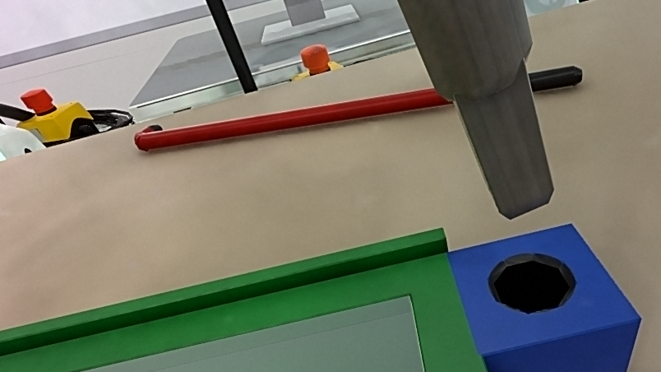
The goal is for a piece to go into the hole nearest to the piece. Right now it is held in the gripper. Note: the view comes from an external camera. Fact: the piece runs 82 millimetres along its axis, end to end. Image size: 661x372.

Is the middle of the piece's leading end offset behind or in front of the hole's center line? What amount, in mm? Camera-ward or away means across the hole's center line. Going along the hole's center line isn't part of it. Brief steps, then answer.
Leading end at (522, 199), hole at (530, 280)
Gap along the axis ≈ 21.7 mm
Pushed straight in, it lands at (523, 299)
Its miss has a component of 18.7 px toward the viewer
Scale that way ≈ 3.89 px/mm
Offset = 18.7 / 3.89 = 4.8 mm
Answer: 4.8 mm in front
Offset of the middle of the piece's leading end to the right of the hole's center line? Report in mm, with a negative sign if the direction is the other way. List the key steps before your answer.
Leading end at (522, 199), hole at (530, 280)
Gap along the axis ≈ 21.7 mm
Pushed straight in, it lands at (523, 299)
Its miss has a component of 7.0 px to the left
Scale that way ≈ 5.56 px/mm
Offset = 7.0 / 5.56 = 1.3 mm
Answer: -1.3
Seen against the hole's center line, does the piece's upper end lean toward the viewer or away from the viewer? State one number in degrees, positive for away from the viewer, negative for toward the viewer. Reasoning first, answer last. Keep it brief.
If it were straight, the piece would be seen about 56° from end-on
It's seen about 47° from end-on
Its upper end leans 56 - 47 = 9° toward the viewer, so its leading end points away from the viewer
Answer: -9
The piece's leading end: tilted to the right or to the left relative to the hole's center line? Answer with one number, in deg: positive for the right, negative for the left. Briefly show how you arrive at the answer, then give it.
Leading end at (522, 199)
20 mm back along its center line: (483, 76)
If it were straight, that would be at (521, 54)
The difference has a component of 37.8 px to the left
At about 8.96 px/mm, that's 37.8 / 8.96 = 4.2 mm
Its upper end leans asin(4.2 / 20) = 12° that way, so its leading end points to the right
Answer: +12
